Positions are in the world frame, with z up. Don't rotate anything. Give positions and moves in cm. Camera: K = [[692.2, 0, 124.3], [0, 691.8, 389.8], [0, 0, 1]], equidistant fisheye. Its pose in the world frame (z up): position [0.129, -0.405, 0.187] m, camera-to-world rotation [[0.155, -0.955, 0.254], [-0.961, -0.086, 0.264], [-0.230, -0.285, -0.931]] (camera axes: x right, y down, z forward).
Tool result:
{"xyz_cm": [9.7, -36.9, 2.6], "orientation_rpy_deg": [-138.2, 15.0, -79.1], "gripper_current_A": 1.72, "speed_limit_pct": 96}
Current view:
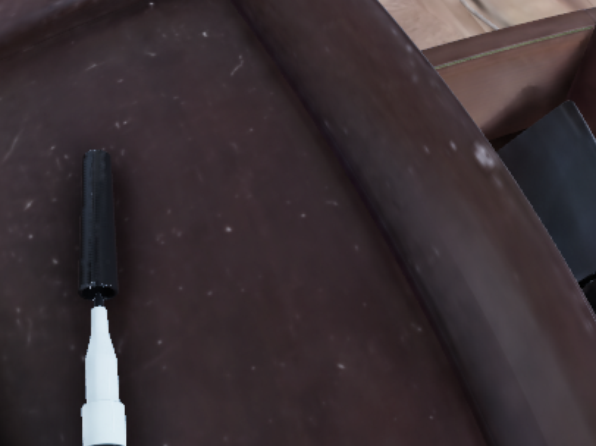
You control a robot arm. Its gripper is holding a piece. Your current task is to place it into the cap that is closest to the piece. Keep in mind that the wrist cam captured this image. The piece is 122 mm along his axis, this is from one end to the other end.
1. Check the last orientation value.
[-138.2, 15.0, -79.1]
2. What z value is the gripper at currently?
2.6 cm
